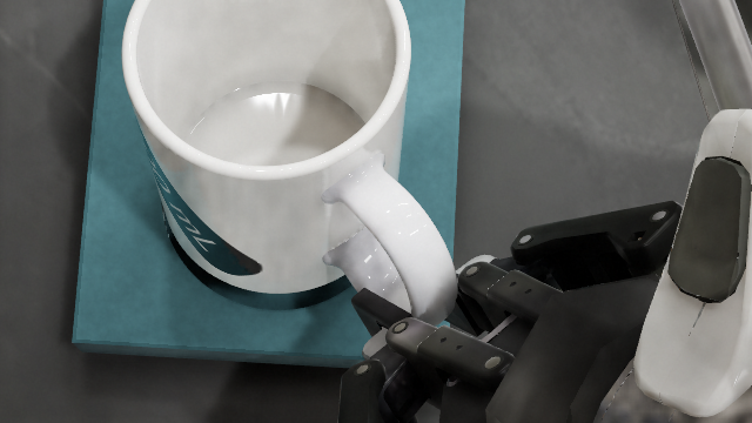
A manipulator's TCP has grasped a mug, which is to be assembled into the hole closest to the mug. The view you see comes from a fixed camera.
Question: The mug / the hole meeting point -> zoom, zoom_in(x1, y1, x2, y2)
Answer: zoom_in(60, 0, 440, 380)
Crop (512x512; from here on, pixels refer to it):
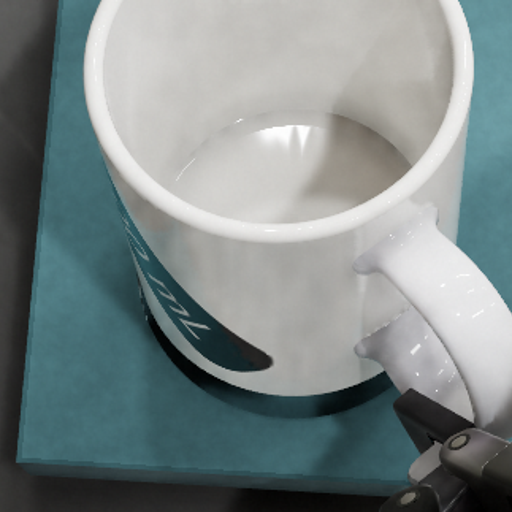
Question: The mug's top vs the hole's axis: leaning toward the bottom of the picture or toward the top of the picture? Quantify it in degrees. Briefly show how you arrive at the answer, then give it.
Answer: Bottom at (296,248)
50 mm back along its center line: (288,168)
If it were straight, that would be at (296,205)
The difference has a component of 37.8 px toward the top of the picture
At about 3.96 px/mm, that's 37.8 / 3.96 = 9.5 mm
Its top leans asin(9.5 / 50) = 11° that way, so its bottom points toward the bottom of the picture
Answer: up, 11°
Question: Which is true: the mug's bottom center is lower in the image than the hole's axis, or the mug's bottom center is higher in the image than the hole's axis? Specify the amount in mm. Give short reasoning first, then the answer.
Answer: Bottom at (296,248), hole at (295,262)
Gap along the axis ≈ 13.5 mm
Pushed straight in, it lands at (296,259)
Its miss has a component of 3.3 px toward the top of the picture
Scale that way ≈ 3.58 px/mm
Offset = 3.3 / 3.58 = 0.9 mm
Answer: higher, 0.9 mm
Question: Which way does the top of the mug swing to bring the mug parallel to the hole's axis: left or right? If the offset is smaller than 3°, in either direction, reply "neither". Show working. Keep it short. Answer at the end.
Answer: Bottom at (296,248)
50 mm back along its center line: (288,168)
If it were straight, that would be at (296,205)
The difference has a component of 8.0 px left
At about 4.08 px/mm, that's 8.0 / 4.08 = 2.0 mm
Its top leans asin(2.0 / 50) = 2° that way, so its bottom points right
Answer: neither
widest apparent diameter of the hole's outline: 316 px
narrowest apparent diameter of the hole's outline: 306 px
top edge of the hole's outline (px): (297,110)
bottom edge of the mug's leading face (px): (293,398)
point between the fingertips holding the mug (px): (451,404)
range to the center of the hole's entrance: 60.6 cm
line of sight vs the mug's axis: 23°
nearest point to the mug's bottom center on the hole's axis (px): (295,252)
